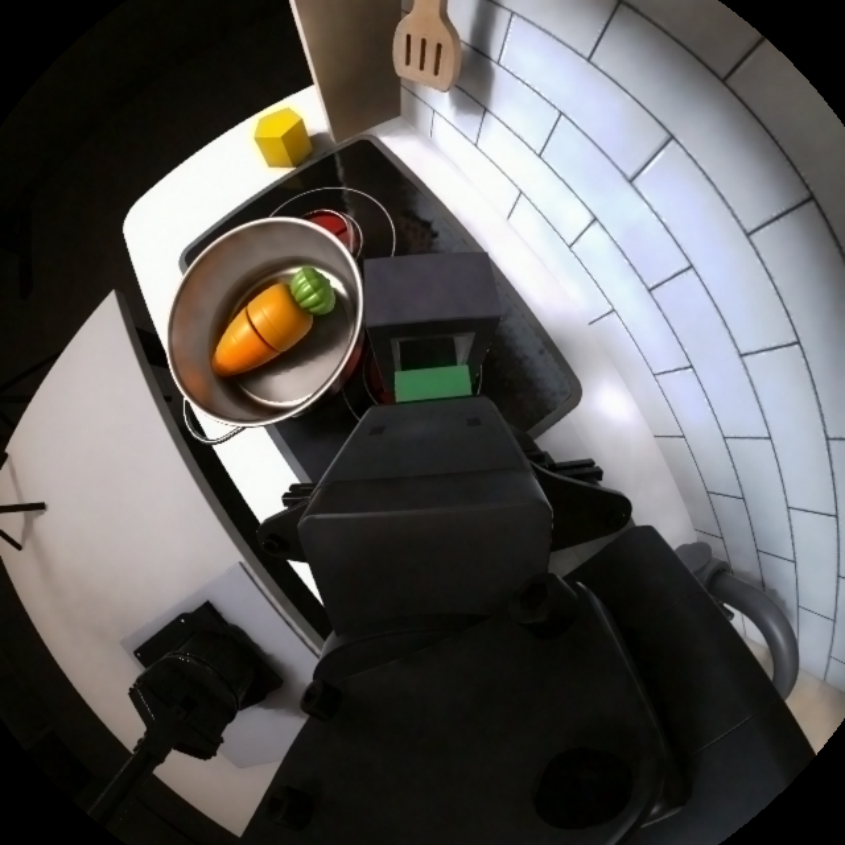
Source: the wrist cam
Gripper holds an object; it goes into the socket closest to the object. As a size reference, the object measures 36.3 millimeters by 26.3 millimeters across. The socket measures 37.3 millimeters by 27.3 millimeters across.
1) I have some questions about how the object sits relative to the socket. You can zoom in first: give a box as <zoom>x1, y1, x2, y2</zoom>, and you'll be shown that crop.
<zoom>340, 290, 500, 450</zoom>
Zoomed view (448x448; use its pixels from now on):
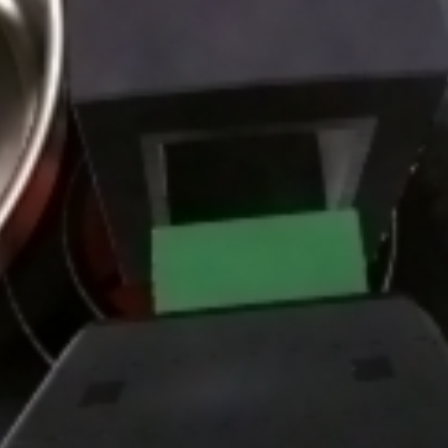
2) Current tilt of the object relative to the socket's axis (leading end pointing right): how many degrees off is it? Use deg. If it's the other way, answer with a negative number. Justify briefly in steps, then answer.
Leading end at (263, 282)
10 mm back along its center line: (268, 346)
If it were straight, that would be at (270, 349)
The difference has a component of 1.8 px left
At about 7.18 px/mm, that's 1.8 / 7.18 = 0.3 mm
Its rear end leans asin(0.3 / 10) = 2° that way, so its leading end points right
Answer: 2
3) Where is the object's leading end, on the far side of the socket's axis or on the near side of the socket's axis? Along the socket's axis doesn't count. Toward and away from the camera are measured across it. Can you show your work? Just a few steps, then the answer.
Leading end at (263, 282), socket at (254, 191)
Gap along the axis ≈ 16.2 mm
Pushed straight in, it lands at (251, 179)
Its miss has a component of 12.0 px to the near side
Scale that way ≈ 2.69 px/mm
Offset = 12.0 / 2.69 = 4.5 mm
Answer: Near side
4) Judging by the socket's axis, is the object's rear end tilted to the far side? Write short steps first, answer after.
If it were straight, the object would be seen about 72° from end-on
It's seen about 63° from end-on
Its rear end leans 72 - 63 = 9° to the near side, so its leading end points to the far side
Answer: No
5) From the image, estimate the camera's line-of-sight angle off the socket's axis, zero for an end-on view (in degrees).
66
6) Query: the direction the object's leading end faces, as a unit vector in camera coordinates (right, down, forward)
[-0.06, -0.92, 0.38]
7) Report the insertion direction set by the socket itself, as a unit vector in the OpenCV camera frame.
[-0.10, -0.97, 0.23]
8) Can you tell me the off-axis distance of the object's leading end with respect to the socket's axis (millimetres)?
4.5
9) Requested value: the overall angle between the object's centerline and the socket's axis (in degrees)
9
